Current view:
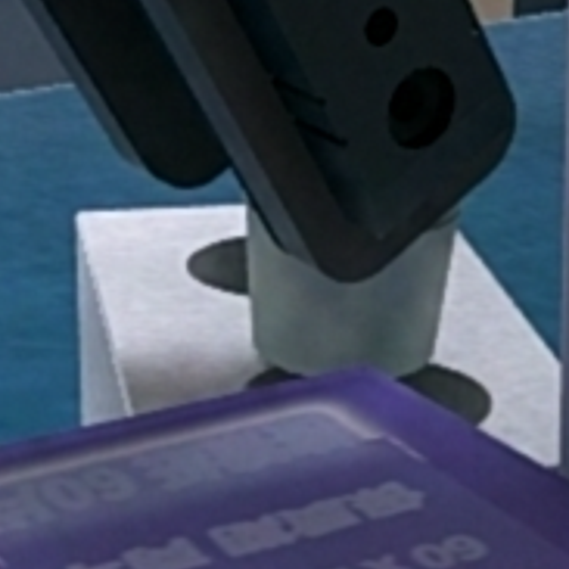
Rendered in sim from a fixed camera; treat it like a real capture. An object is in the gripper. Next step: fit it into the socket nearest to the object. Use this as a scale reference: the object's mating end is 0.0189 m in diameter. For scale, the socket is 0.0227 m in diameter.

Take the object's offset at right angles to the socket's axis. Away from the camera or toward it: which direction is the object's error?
Away from the camera.
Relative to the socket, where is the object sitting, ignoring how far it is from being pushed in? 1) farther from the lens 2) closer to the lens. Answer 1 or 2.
1
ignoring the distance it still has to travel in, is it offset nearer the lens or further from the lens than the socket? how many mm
further from the lens, 5.9 mm
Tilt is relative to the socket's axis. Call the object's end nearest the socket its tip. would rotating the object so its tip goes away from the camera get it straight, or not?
no
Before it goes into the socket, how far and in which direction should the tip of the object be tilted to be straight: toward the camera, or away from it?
2.2° toward the camera
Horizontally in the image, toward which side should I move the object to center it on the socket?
The right.
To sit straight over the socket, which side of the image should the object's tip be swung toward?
Right
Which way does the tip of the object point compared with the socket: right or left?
Left
